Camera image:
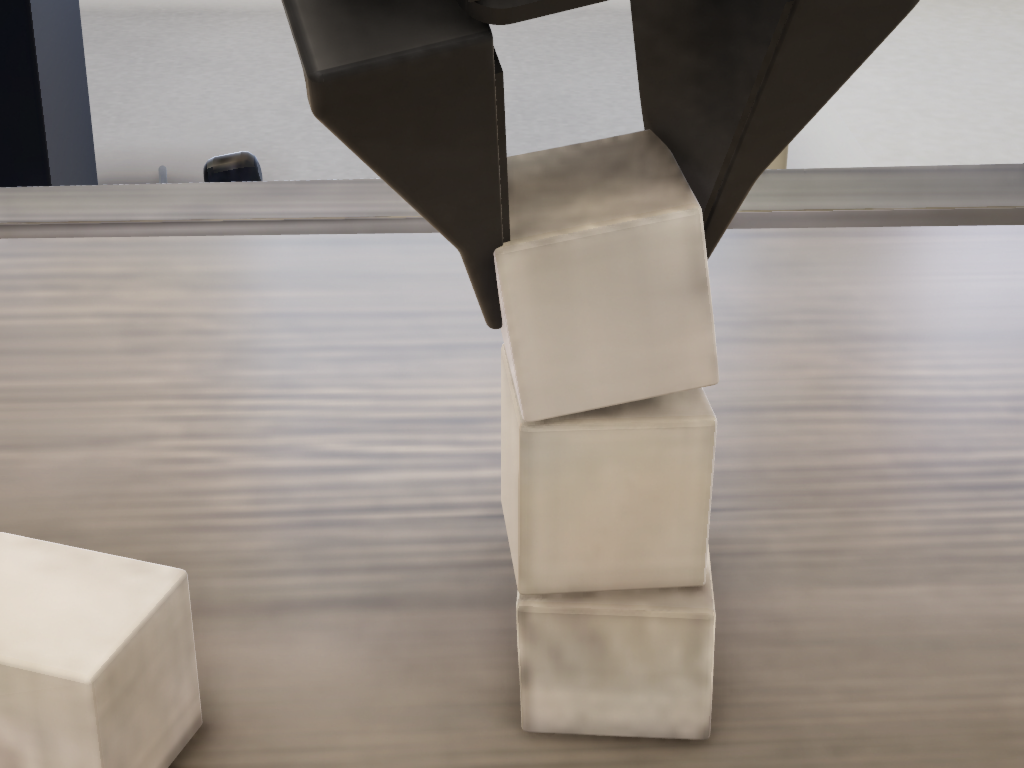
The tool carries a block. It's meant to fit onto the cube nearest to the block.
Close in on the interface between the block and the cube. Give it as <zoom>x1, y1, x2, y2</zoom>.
<zoom>460, 140, 880, 560</zoom>
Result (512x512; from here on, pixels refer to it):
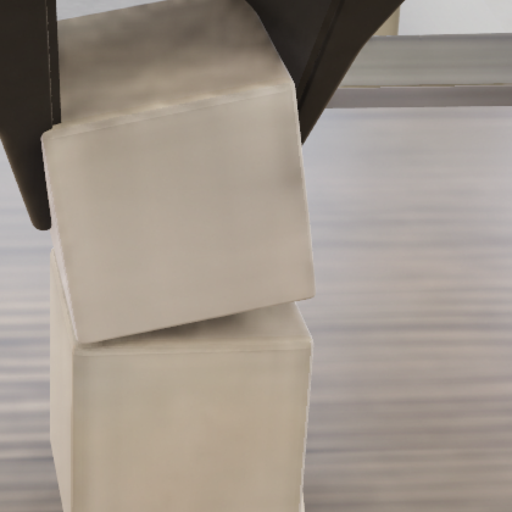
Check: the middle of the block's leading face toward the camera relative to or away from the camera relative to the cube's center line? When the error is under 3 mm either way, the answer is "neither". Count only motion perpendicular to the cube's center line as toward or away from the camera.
neither
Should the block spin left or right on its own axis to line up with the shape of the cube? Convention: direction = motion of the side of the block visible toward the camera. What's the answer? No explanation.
left
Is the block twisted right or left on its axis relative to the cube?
right
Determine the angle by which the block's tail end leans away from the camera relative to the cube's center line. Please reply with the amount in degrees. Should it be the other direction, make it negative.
-5
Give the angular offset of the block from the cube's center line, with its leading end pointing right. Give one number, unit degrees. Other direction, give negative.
+9
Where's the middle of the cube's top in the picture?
(177, 288)
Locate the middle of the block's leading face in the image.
(178, 262)
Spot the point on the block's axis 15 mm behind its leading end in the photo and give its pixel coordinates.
(163, 155)
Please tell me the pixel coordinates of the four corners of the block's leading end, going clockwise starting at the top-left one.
(48, 227), (268, 185), (320, 300), (77, 346)
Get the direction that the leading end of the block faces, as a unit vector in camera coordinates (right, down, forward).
[0.14, 0.84, 0.52]
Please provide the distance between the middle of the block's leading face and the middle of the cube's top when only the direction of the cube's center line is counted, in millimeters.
3.9
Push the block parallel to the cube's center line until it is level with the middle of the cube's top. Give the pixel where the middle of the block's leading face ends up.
(177, 290)
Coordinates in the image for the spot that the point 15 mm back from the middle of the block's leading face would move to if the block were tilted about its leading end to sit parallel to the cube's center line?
(182, 150)
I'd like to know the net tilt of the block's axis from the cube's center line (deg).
10
